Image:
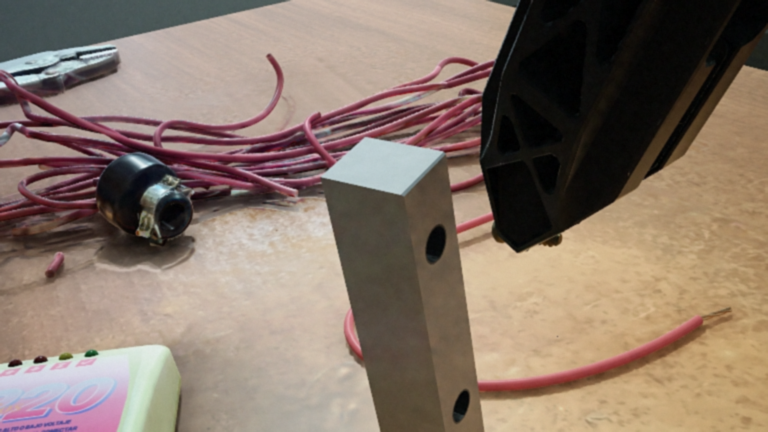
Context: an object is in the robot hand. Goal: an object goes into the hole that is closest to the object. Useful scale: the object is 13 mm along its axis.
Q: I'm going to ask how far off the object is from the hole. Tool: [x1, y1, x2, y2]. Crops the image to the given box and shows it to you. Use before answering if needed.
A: [390, 110, 600, 320]
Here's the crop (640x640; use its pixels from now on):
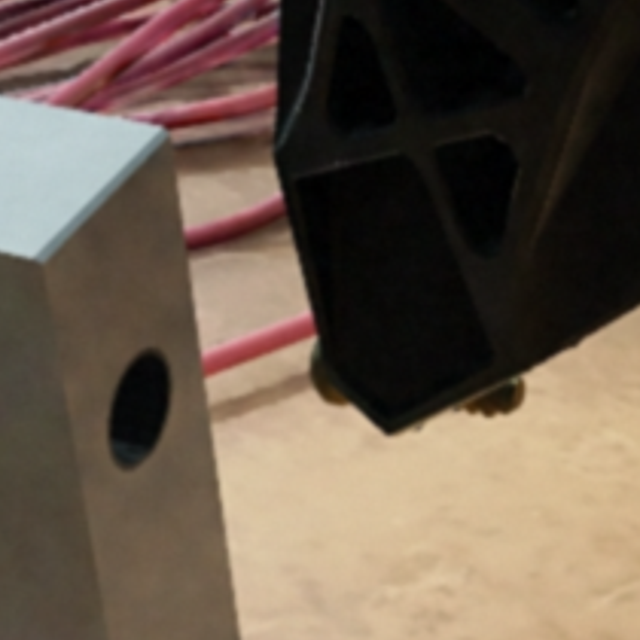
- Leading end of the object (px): [319, 356]
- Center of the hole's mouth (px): [140, 409]
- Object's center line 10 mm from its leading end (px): [467, 385]
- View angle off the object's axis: 64.1 degrees
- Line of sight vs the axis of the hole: 62.2 degrees
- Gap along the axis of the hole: 11.7 mm
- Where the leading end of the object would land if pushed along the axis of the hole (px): [157, 319]
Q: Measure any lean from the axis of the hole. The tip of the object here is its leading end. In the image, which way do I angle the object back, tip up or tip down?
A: Tip up
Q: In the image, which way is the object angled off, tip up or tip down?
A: Tip down
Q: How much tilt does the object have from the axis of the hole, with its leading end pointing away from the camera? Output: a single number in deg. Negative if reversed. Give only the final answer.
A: 1.5
